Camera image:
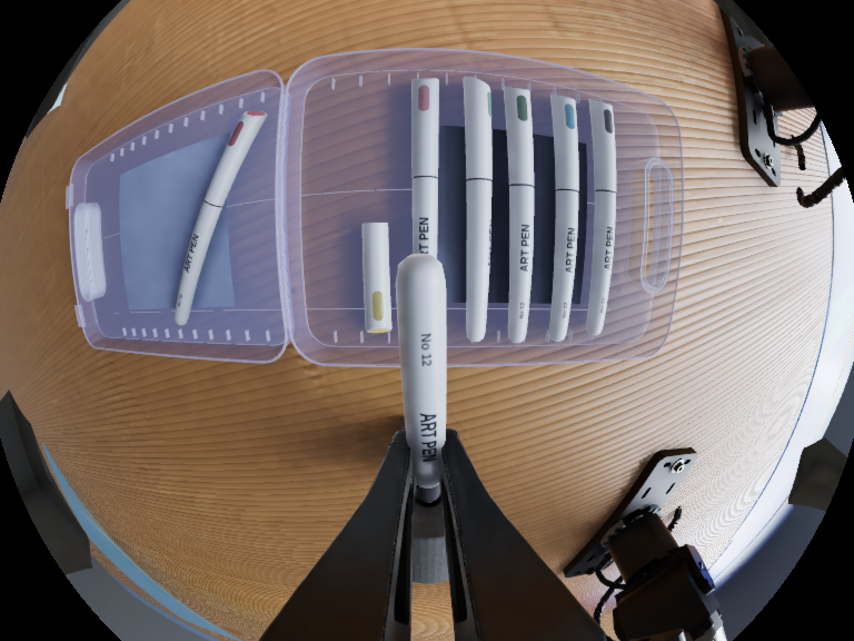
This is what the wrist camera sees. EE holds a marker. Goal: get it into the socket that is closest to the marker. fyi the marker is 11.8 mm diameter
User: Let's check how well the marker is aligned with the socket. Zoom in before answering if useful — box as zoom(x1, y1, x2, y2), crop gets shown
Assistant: zoom(330, 390, 480, 540)
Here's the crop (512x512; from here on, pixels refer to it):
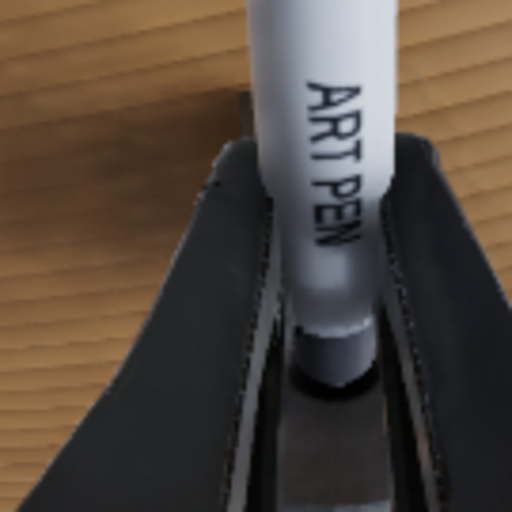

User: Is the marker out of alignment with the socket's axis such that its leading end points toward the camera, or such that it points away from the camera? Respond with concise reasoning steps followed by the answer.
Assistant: Leading end at [335, 380]
50 mm back along its center line: [330, 143]
If it were straight, that would be at [337, 44]
The difference has a component of 82.9 px toward the camera
At about 6.27 px/mm, that's 82.9 / 6.27 = 13.2 mm
Its tail end leans asin(13.2 / 50) = 15° that way, so its leading end points away from the camera
So: away

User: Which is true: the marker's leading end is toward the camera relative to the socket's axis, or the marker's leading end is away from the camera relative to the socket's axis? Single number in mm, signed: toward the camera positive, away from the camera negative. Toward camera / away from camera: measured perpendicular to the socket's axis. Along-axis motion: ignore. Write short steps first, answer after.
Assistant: Leading end at [335, 380], socket at [334, 363]
Gap along the axis ≈ 0.7 mm
Pushed straight in, it lands at [335, 384]
Its miss has a component of 20.7 px toward the camera
Scale that way ≈ 5.94 px/mm
Offset = 20.7 / 5.94 = 3.5 mm
So: 3.5

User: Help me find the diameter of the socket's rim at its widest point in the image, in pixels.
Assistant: 100

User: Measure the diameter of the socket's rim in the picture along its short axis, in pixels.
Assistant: 72

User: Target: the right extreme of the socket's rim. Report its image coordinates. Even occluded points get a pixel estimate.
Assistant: [384, 363]

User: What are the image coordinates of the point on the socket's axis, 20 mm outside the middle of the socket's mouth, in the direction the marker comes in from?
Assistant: [334, 252]

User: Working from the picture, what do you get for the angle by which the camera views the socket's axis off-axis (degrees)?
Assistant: 40

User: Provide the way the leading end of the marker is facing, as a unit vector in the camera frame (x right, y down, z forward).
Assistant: [0.01, 0.85, 0.53]

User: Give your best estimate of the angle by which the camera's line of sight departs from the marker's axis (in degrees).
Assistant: 24

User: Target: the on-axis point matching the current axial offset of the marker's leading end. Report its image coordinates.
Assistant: [334, 360]

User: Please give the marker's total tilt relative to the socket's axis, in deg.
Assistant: 15
